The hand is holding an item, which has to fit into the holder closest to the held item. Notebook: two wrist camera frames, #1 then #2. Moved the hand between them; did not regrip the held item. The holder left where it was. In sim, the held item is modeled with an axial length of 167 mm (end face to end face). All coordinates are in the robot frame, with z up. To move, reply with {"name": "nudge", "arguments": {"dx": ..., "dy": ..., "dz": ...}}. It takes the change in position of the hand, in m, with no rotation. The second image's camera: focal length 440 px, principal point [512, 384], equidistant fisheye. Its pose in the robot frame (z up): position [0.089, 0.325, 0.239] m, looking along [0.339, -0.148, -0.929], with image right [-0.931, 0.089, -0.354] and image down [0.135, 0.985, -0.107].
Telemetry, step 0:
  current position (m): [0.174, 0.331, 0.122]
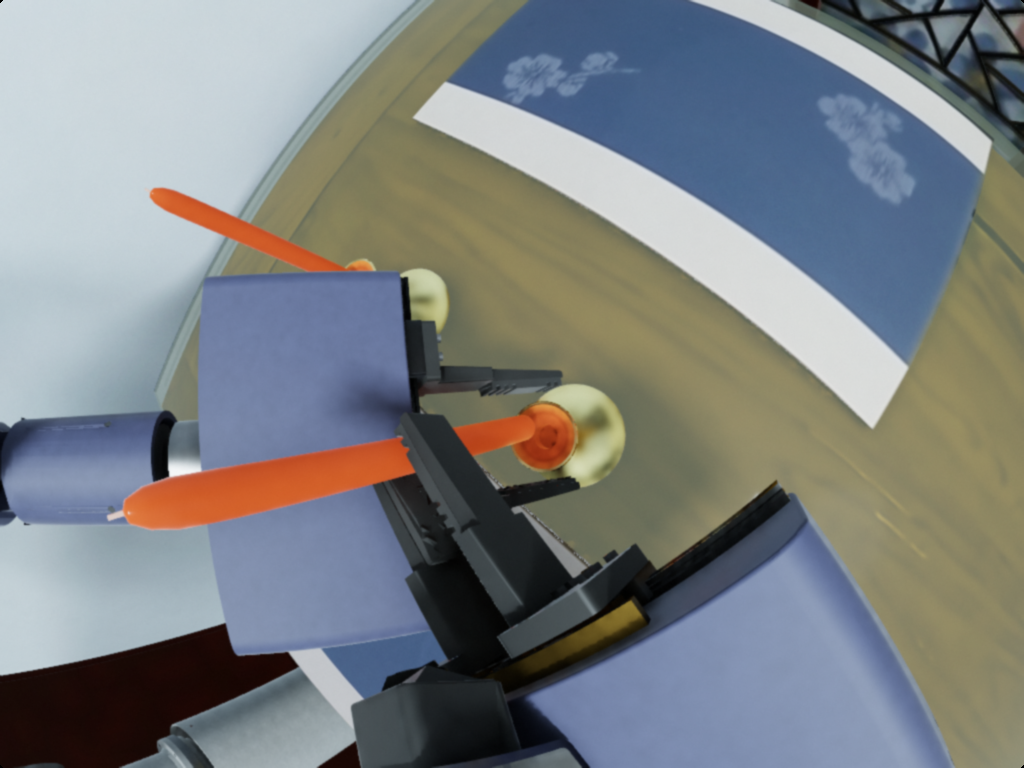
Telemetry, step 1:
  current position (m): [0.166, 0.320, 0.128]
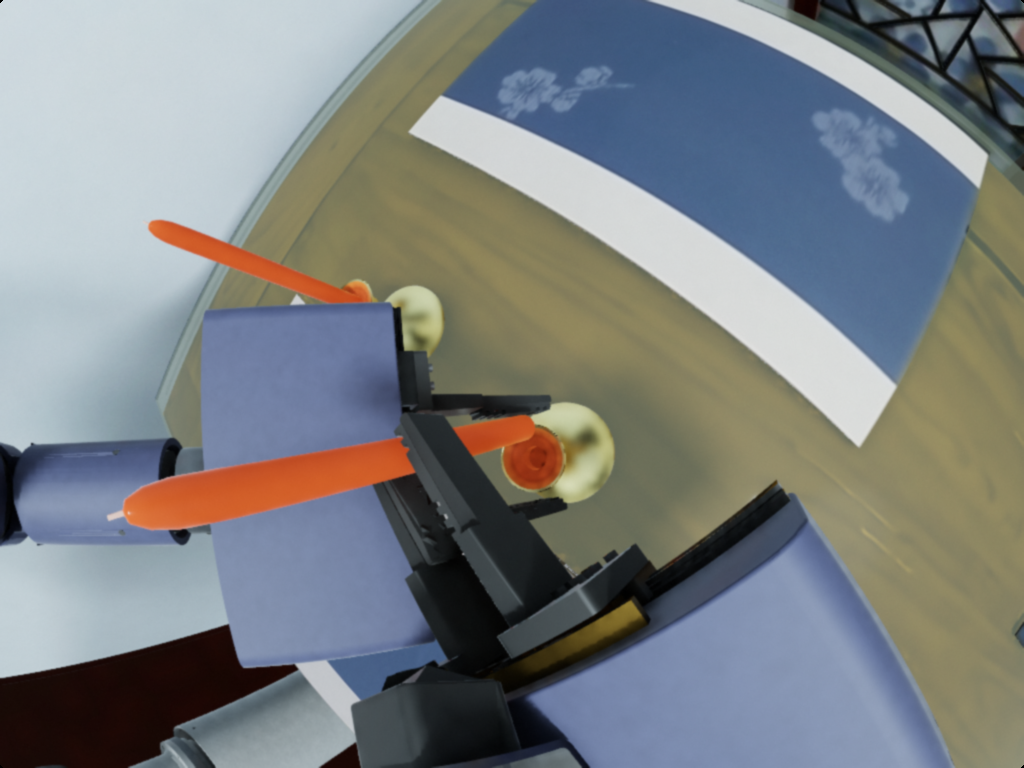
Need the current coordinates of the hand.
[0.166, 0.320, 0.128]
